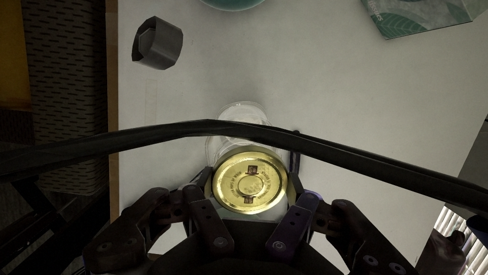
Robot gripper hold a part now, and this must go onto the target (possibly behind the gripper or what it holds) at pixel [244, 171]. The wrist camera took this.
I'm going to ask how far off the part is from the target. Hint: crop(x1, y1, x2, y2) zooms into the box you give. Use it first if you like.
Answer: crop(180, 100, 320, 240)
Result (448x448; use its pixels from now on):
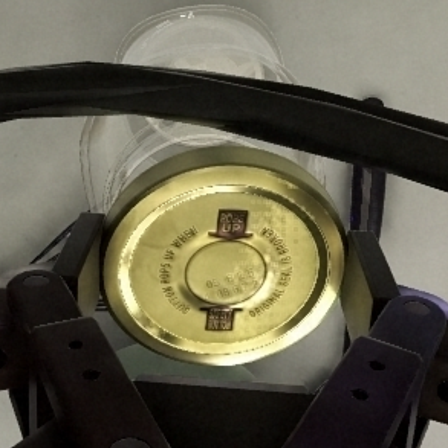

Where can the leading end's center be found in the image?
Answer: (221, 251)

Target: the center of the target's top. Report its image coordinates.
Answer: (206, 227)

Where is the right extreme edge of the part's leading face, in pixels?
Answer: (342, 241)

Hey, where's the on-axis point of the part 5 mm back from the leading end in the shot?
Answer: (223, 263)

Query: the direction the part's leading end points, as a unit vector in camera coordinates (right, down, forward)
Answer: [-0.07, -0.44, 0.90]

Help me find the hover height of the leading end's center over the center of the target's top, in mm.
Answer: 10.0 mm

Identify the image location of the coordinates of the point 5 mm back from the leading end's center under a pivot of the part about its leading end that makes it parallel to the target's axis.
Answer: (222, 260)

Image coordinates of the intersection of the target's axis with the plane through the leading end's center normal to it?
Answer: (206, 243)

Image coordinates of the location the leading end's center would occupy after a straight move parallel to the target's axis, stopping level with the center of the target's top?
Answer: (220, 235)

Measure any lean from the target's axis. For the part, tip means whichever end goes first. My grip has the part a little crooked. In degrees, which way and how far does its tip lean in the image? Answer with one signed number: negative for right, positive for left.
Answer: 2°

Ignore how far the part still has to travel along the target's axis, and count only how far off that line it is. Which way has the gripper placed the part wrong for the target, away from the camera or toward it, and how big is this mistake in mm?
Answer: Away from the camera, 2.8 mm.

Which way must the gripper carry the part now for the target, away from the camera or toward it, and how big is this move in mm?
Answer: Toward the camera, 2.8 mm.

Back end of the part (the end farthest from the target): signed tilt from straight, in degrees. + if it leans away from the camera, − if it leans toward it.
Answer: 9°

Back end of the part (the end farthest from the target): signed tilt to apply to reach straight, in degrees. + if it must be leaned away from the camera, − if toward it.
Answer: -9°
